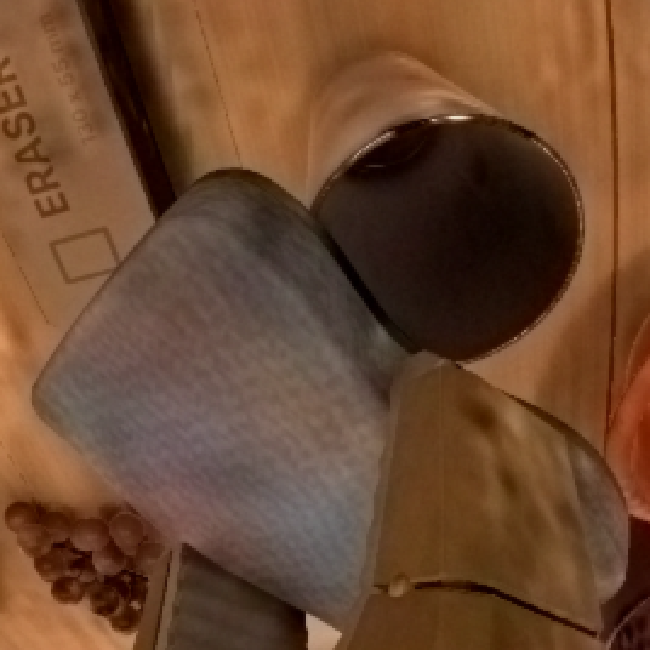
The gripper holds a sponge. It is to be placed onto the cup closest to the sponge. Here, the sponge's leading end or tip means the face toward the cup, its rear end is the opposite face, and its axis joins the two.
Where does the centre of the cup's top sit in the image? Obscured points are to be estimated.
[448, 255]
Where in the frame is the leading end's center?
[348, 437]
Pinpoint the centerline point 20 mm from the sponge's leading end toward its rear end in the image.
[327, 509]
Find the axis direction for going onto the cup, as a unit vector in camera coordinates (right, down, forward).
[-0.09, -0.55, 0.83]
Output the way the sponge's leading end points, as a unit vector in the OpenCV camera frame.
[0.24, -0.53, 0.81]
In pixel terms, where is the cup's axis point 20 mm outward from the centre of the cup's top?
[469, 299]
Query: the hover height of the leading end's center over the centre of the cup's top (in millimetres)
49 mm
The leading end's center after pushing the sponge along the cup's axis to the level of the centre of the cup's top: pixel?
[322, 301]
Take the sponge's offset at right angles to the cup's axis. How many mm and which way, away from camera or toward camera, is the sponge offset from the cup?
1 mm away from the camera.
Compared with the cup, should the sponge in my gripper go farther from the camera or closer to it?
It should go closer to the camera.
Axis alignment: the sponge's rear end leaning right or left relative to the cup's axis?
Left
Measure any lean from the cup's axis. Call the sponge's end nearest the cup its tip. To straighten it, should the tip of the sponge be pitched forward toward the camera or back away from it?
The tip should be pitched forward toward the camera.
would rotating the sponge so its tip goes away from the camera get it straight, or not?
no
